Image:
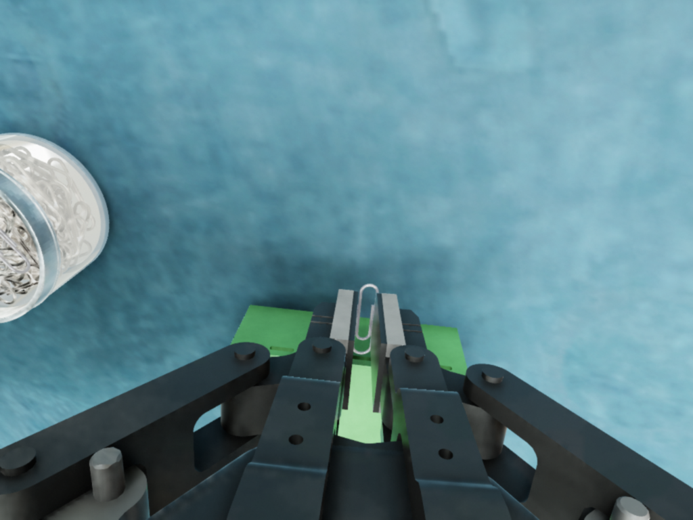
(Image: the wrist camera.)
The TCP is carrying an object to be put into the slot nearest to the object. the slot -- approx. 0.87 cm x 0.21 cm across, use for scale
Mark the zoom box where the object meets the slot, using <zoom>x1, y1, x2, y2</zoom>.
<zoom>330, 290, 430, 390</zoom>
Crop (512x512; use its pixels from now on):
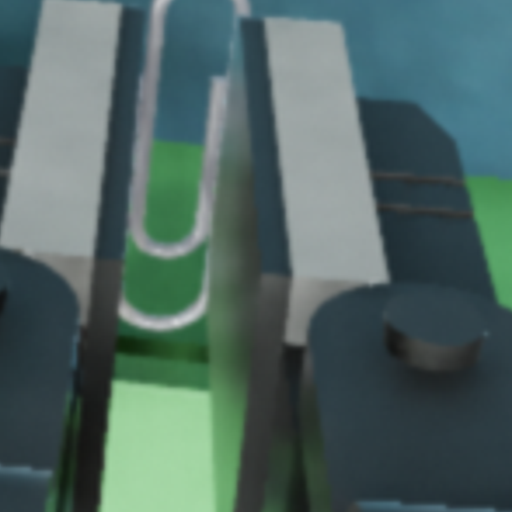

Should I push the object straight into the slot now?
No. Turn the object 8° clockwise, as seen from its tail end. Then guide it straight in.

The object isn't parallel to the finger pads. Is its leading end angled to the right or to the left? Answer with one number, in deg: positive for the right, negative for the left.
0

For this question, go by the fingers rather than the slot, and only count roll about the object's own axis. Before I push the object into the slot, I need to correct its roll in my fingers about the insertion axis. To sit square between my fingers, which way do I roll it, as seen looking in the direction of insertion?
Clockwise

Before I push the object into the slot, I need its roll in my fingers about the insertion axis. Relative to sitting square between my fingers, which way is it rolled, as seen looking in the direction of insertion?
Counterclockwise
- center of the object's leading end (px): (158, 329)
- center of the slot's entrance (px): (156, 348)
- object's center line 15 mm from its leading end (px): (177, 149)
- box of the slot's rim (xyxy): [93, 332, 218, 365]
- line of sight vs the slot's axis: 53°
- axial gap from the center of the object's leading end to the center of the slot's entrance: 1.5 mm
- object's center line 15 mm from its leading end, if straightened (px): (180, 149)
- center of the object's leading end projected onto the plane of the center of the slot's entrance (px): (156, 346)
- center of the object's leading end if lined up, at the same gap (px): (158, 331)
